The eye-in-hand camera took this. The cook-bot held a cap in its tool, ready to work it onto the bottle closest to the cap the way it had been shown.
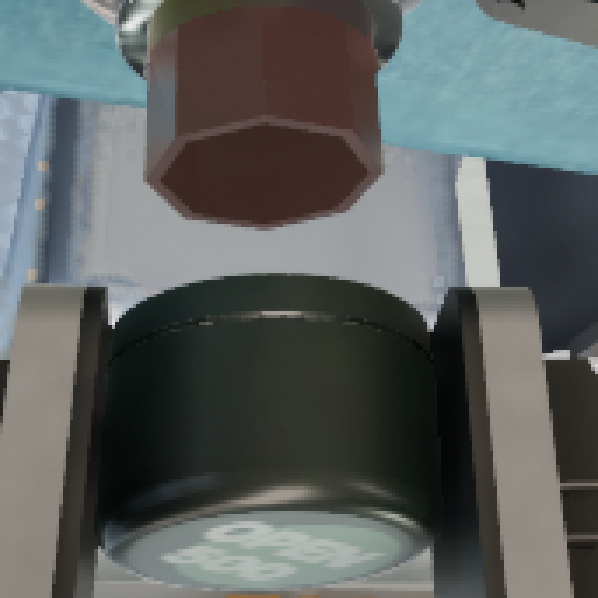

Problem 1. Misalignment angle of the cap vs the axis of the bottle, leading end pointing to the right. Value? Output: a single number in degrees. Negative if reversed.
1

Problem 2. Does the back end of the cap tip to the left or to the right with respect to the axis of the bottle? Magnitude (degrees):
1 degree left

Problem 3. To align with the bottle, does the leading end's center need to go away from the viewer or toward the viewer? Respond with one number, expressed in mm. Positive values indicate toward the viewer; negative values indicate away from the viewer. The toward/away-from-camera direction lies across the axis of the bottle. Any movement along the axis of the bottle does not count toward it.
-5.3

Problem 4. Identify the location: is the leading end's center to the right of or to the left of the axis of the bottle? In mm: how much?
0.2 mm right

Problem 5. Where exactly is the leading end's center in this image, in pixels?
(270, 340)

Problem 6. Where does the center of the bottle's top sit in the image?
(264, 177)

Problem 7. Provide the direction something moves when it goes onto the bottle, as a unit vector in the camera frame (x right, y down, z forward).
[-0.08, -0.80, 0.59]

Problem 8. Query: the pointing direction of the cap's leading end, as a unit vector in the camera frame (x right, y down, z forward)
[-0.06, -0.80, 0.60]

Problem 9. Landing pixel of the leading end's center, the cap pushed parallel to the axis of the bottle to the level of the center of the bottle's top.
(266, 152)
